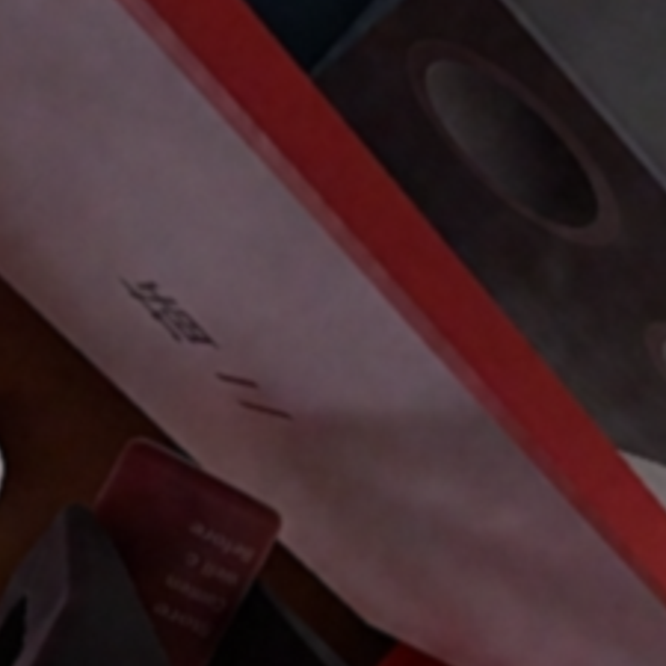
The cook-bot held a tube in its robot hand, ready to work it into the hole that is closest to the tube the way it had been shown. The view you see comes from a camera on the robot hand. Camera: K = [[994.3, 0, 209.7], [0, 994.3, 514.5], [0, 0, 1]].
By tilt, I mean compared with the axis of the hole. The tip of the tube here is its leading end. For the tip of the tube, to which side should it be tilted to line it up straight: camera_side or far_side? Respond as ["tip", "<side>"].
["tip", "camera_side"]
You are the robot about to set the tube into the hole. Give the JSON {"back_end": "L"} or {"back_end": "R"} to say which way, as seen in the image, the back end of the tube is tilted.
{"back_end": "R"}
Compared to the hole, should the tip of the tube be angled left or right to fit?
Right.
